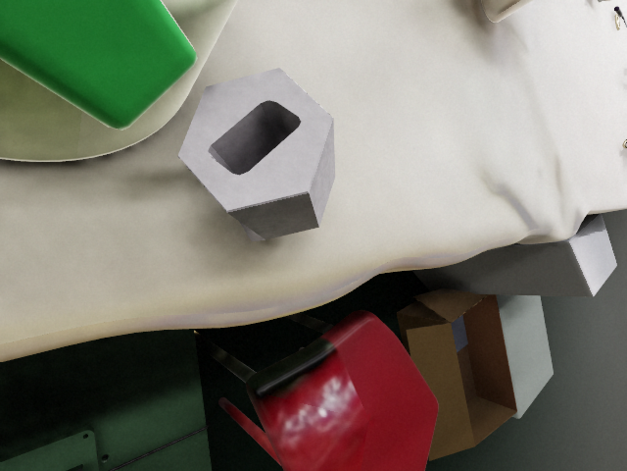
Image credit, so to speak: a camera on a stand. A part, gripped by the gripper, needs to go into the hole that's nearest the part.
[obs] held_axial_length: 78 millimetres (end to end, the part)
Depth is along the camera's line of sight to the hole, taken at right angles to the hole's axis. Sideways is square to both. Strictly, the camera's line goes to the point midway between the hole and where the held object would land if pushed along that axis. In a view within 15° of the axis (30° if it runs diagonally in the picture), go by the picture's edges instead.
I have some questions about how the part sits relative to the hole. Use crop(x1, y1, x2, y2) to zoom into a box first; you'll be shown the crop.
crop(40, 0, 380, 340)
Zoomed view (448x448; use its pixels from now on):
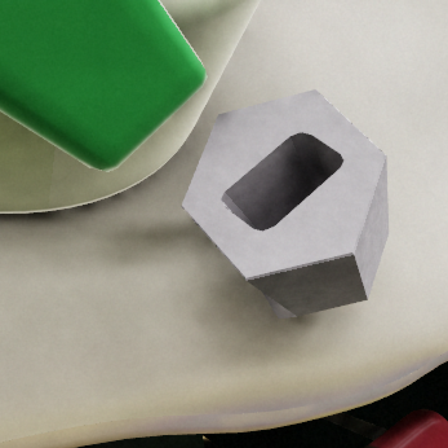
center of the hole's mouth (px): (282, 179)
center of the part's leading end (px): (140, 114)
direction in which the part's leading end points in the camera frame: [0.15, 0.15, 0.98]
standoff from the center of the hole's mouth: 28.0 mm

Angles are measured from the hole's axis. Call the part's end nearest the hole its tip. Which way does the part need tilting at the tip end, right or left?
Left
